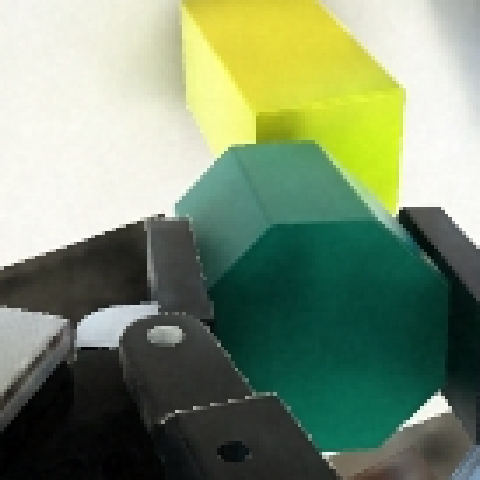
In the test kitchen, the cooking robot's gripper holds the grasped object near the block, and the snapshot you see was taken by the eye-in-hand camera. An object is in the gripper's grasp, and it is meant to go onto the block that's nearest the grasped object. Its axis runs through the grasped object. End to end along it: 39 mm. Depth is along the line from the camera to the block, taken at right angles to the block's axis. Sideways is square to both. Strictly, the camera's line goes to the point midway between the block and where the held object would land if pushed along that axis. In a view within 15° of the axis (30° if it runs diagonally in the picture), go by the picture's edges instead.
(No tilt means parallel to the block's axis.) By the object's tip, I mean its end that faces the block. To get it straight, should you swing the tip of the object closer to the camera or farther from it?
closer
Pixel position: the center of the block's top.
(330, 166)
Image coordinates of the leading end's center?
(274, 238)
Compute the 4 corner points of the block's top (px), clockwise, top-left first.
(254, 113), (408, 87), (399, 215), (256, 241)
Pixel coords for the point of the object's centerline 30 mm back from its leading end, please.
(312, 312)
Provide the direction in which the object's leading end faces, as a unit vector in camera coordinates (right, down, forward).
[-0.01, -0.27, 0.96]
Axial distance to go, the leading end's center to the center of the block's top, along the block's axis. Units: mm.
11 mm
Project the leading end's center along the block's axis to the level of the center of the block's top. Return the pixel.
(257, 206)
